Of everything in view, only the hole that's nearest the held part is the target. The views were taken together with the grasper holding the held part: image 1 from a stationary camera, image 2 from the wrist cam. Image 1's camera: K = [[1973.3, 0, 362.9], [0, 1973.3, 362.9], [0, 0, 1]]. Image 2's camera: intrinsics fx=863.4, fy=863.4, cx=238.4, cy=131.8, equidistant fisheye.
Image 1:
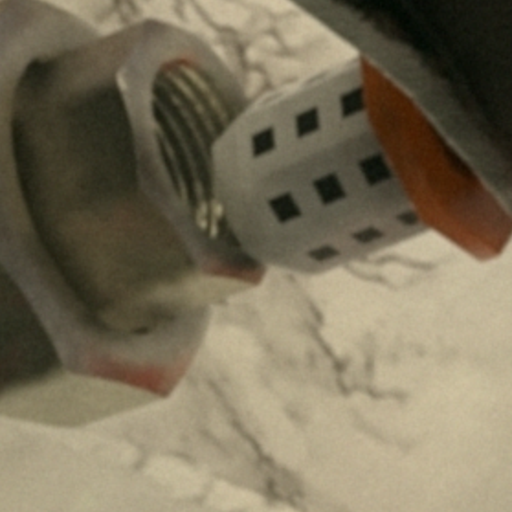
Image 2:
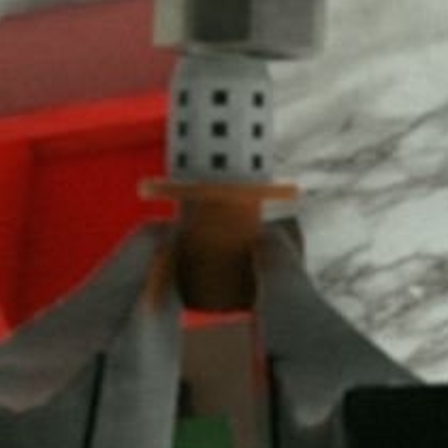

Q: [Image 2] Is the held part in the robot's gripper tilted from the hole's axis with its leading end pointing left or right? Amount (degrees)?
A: left, 1°
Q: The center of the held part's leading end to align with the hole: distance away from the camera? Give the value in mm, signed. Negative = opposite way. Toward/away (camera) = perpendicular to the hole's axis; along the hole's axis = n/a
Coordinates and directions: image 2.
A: -6.6
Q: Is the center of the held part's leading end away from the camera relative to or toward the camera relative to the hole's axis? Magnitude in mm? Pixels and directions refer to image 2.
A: away, 6.6 mm
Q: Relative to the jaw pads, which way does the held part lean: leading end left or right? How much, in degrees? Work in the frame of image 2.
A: right, 1°
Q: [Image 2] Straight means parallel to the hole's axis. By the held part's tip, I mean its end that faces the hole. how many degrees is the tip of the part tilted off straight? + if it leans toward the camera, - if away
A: -3°
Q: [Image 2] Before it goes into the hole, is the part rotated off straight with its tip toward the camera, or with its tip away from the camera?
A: It's rotated with its tip away from the camera.
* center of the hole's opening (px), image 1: [212, 150]
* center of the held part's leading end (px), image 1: [255, 200]
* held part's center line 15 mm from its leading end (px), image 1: [383, 145]
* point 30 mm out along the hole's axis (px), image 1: [491, 42]
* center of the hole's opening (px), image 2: [240, 55]
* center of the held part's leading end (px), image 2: [223, 60]
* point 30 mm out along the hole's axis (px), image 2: [232, 241]
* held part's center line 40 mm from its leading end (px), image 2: [218, 298]
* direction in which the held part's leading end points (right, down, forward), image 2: [0.02, -1.00, 0.05]
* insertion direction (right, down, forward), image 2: [0.04, -1.00, -0.01]
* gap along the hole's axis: 0.4 mm
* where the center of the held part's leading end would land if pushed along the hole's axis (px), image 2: [223, 57]
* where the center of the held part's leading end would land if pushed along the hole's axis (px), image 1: [251, 202]
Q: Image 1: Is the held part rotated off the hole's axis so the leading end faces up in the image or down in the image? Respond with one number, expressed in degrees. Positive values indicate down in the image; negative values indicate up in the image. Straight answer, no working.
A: 3
